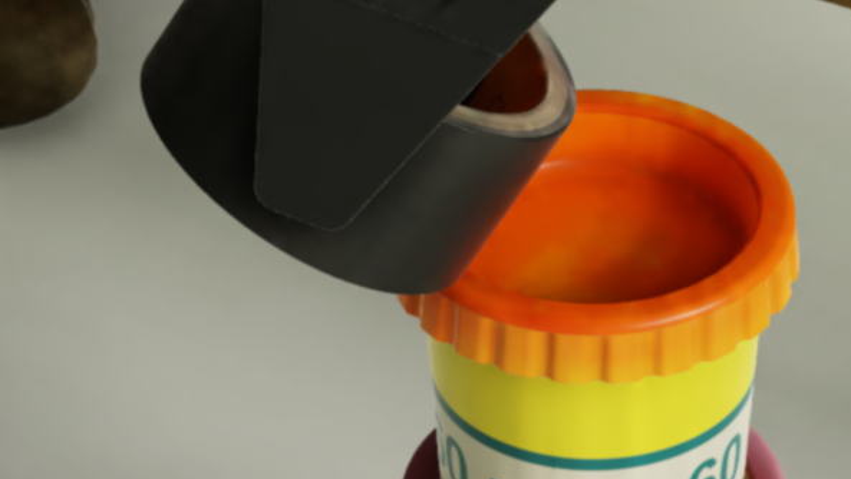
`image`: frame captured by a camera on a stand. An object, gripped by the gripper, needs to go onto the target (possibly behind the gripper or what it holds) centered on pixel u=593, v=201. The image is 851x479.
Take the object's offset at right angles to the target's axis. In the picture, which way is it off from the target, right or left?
left

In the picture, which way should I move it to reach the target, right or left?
right

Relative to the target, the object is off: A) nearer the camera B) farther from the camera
A

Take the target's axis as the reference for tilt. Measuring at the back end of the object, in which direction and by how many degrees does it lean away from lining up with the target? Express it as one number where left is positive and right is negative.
-32°

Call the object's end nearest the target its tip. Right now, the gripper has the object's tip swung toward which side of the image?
Left

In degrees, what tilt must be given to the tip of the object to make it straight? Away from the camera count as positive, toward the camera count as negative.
+6°
